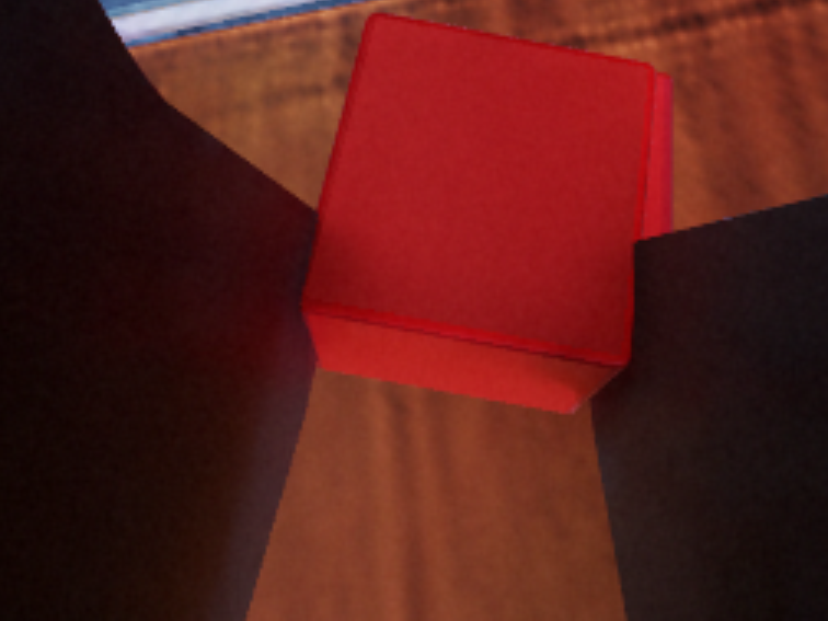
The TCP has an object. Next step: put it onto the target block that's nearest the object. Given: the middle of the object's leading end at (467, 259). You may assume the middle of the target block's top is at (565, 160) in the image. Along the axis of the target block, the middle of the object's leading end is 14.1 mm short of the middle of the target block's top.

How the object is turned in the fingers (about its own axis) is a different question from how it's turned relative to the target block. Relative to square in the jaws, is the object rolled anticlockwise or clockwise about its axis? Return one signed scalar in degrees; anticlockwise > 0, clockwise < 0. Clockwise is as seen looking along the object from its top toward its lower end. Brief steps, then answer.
Across its lower end, its midline runs from (342, 236) to (591, 282)
Square in the fingers, that would run from (339, 247) to (592, 270)
So it's rolled about 5° clockwise
=> -5
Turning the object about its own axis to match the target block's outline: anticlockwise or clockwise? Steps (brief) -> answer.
Across its lower end, its midline runs from (342, 236) to (591, 282)
Matched to the target block, that would run from (340, 244) to (592, 273)
So it's rolled about 4° clockwise
=> anticlockwise
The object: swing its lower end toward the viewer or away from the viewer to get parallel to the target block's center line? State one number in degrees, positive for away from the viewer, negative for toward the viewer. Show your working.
Lower end at (467, 259)
20 mm back along its center line: (481, 205)
If it were straight, that would be at (447, 194)
The difference has a component of 14.9 px toward the viewer
At about 9.47 px/mm, that's 14.9 / 9.47 = 1.6 mm
Its top leans asin(1.6 / 20) = 5° that way, so its lower end points away from the viewer
=> -5
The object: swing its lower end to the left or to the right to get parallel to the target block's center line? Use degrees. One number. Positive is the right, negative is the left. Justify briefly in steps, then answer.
Lower end at (467, 259)
20 mm back along its center line: (481, 205)
If it were straight, that would be at (447, 194)
The difference has a component of 32.1 px to the right
At about 10.05 px/mm, that's 32.1 / 10.05 = 3.2 mm
Its top leans asin(3.2 / 20) = 9° that way, so its lower end points to the left
=> 9
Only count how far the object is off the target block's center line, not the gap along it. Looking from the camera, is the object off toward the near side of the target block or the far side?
Near side
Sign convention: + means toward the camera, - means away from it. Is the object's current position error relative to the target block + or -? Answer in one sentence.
The error is +.
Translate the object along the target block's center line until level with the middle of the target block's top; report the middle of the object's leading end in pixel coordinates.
(478, 295)
